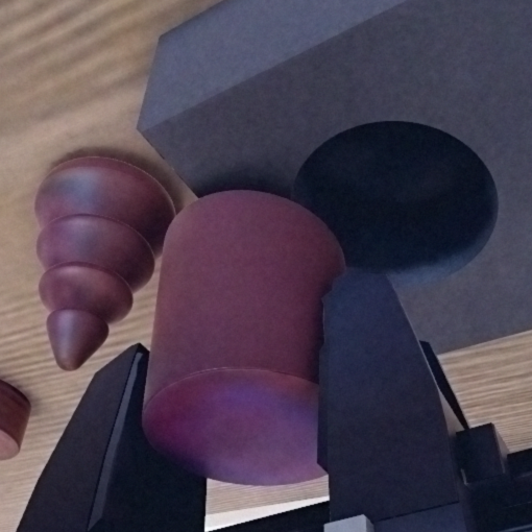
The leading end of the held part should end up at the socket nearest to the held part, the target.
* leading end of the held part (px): (256, 264)
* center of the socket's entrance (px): (394, 215)
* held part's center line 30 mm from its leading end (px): (259, 387)
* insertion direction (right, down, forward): [0.01, -0.80, 0.61]
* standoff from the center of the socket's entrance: 5 mm
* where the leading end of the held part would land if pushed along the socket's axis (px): (257, 246)
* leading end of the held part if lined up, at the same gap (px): (396, 233)
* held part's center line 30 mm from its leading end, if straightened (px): (248, 390)
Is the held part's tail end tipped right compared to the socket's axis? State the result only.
yes
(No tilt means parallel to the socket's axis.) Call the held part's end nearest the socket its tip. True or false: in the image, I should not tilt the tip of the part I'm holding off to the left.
True
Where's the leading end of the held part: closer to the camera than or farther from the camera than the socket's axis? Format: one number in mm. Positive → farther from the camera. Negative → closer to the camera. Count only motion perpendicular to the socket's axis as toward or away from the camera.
8
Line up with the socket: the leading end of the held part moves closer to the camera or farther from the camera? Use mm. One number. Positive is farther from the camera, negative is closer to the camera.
-8
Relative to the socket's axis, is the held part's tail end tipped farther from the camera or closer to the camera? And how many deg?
closer, 1°
